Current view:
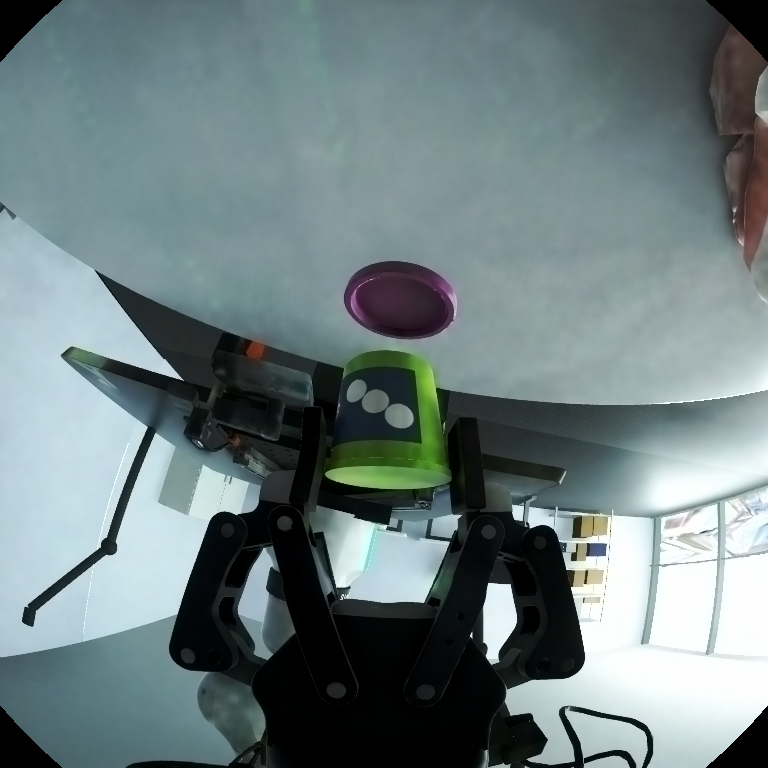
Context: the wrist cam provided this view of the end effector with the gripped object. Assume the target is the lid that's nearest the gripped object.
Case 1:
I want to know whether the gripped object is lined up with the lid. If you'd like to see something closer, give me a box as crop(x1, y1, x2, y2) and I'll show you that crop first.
crop(200, 210, 550, 560)
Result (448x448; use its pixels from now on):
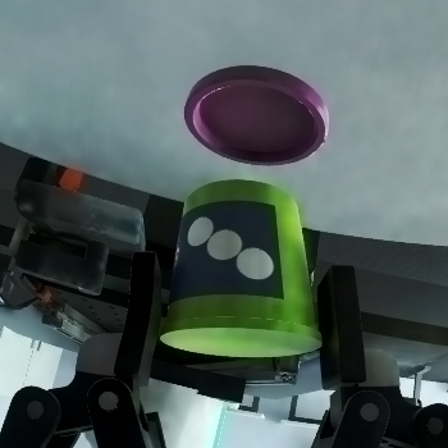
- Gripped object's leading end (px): (240, 206)
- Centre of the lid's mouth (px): (254, 128)
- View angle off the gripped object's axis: 61 deg
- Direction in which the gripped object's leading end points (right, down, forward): [0.04, -0.89, 0.45]
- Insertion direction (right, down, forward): [0.19, -0.88, 0.44]
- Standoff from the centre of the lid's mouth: 26.4 mm
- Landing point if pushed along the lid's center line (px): (254, 144)
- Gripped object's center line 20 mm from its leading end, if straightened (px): (229, 261)
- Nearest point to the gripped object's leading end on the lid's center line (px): (240, 192)

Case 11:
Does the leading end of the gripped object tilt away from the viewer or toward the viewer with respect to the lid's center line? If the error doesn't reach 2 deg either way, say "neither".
neither

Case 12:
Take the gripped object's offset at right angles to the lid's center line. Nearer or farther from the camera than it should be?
farther

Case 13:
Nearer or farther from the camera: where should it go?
nearer

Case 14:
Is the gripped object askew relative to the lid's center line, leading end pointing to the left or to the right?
Left
